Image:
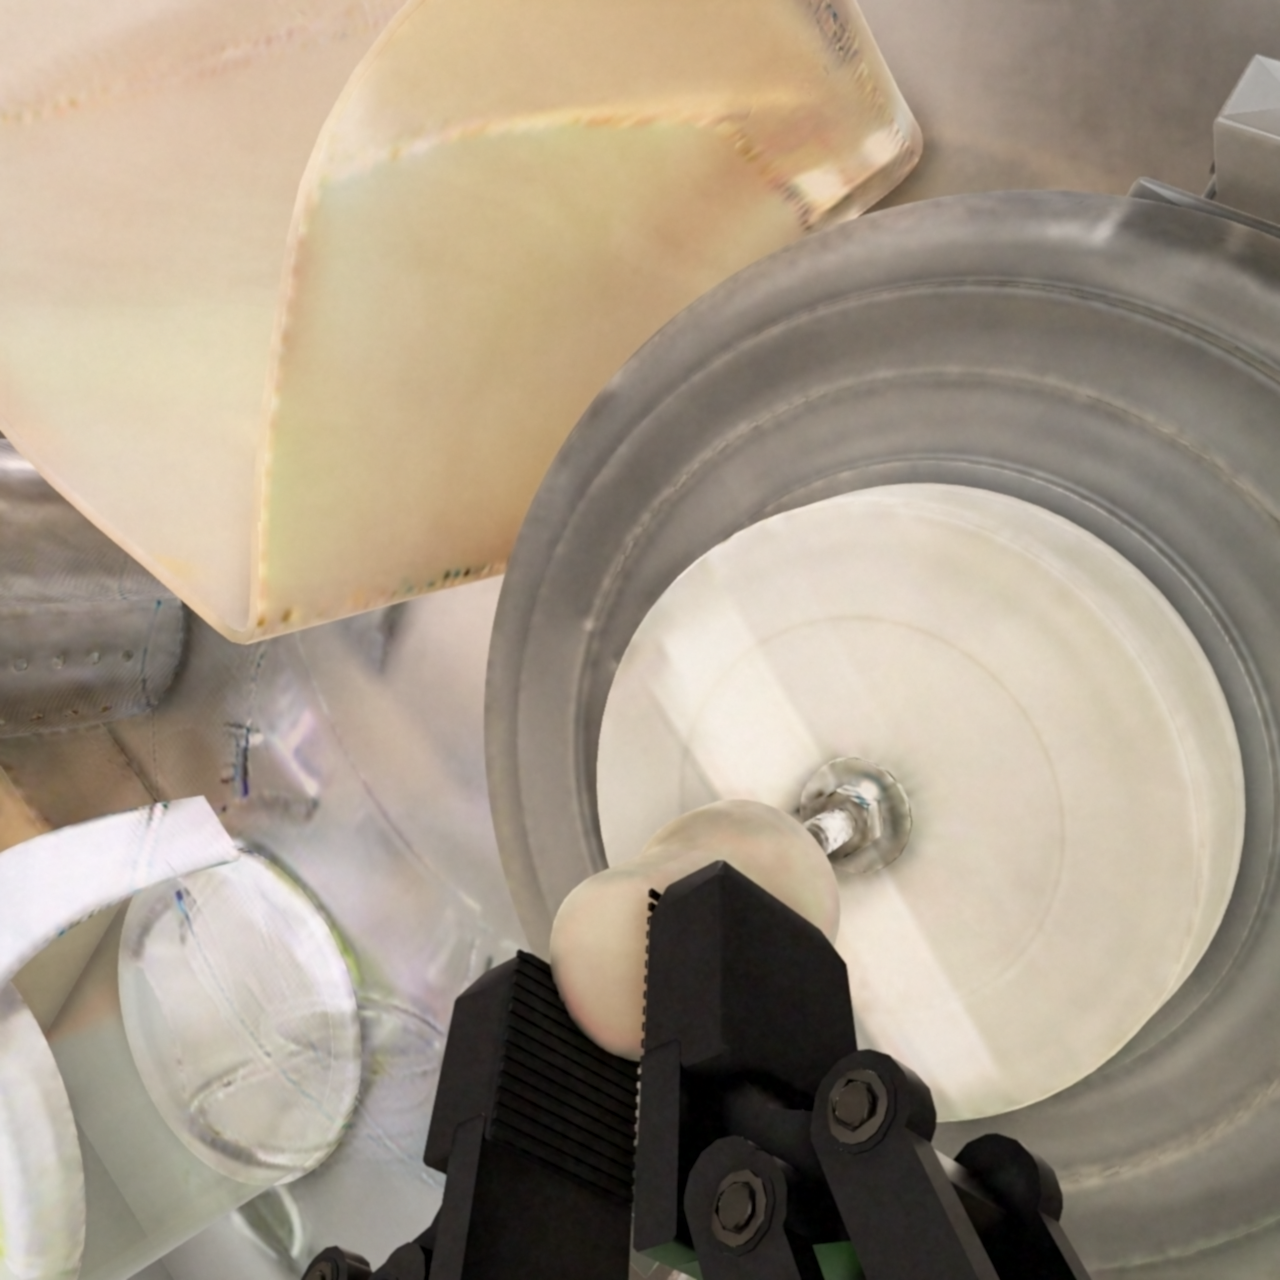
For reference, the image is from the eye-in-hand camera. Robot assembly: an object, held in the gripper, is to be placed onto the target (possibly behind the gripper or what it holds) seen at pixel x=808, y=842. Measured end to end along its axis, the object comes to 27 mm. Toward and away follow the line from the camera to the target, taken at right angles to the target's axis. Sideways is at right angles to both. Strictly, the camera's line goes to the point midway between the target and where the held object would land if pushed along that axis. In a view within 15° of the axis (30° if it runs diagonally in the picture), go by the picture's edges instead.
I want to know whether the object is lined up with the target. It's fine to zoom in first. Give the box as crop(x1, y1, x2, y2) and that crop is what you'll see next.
crop(560, 800, 900, 1140)
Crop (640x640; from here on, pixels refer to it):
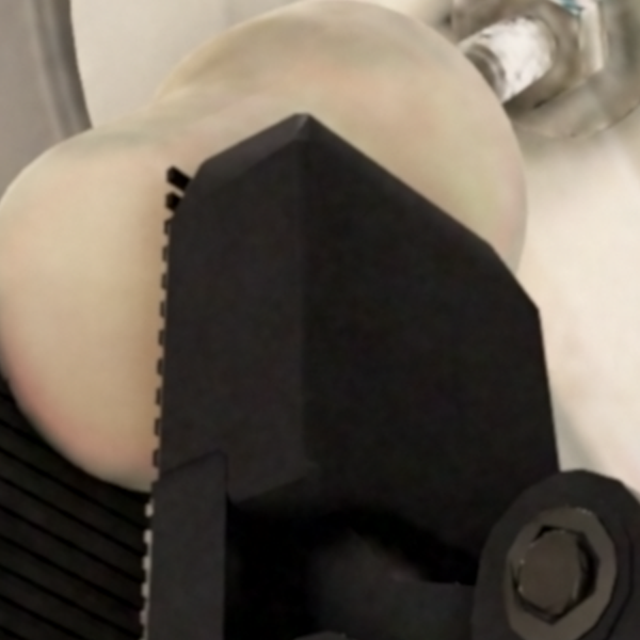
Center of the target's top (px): [468, 80]
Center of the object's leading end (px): [355, 180]
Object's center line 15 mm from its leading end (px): [234, 251]
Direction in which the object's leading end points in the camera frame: [0.51, -0.06, 0.86]
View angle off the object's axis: 29.7°
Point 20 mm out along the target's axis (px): [333, 161]
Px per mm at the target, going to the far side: 13.9
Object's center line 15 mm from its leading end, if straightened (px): [234, 256]
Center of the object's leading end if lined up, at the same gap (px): [376, 135]
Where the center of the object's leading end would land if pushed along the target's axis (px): [448, 122]
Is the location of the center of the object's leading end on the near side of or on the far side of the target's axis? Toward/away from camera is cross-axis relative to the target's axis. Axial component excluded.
Far side
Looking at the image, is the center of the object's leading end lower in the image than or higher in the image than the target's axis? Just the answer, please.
Lower
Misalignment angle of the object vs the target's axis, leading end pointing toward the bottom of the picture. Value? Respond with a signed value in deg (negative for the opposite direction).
0.8
